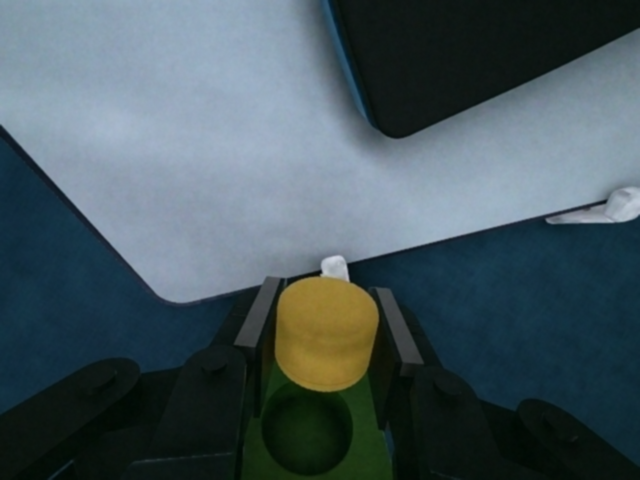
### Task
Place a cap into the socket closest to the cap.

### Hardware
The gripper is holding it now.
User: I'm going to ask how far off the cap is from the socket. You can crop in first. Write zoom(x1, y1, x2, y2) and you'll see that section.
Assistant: zoom(140, 180, 440, 480)
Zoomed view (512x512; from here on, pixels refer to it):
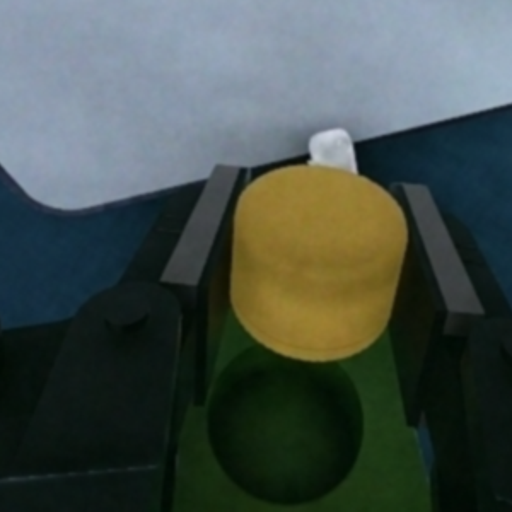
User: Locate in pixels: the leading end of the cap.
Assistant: [311, 287]
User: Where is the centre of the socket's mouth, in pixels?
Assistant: [286, 409]
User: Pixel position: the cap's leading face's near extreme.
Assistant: [297, 360]
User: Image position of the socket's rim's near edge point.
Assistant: [269, 502]
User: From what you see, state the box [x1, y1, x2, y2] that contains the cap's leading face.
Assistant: [229, 232, 391, 362]
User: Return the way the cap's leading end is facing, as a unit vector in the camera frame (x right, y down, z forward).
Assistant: [-0.10, 0.90, 0.43]
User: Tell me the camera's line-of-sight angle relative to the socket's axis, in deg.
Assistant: 31°
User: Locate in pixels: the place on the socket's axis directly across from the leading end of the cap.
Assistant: [306, 301]
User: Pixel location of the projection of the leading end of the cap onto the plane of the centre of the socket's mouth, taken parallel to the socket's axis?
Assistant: [291, 394]
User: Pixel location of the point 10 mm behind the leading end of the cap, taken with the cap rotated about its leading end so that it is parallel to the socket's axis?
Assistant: [318, 247]
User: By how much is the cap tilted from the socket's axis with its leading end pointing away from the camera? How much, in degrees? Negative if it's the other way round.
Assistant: 0
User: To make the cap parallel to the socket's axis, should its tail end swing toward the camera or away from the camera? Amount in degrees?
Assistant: 0°
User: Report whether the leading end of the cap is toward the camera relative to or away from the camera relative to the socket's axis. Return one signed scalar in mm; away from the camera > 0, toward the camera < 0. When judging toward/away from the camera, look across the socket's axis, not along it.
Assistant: 3
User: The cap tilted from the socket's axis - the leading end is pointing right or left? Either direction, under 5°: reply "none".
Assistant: none
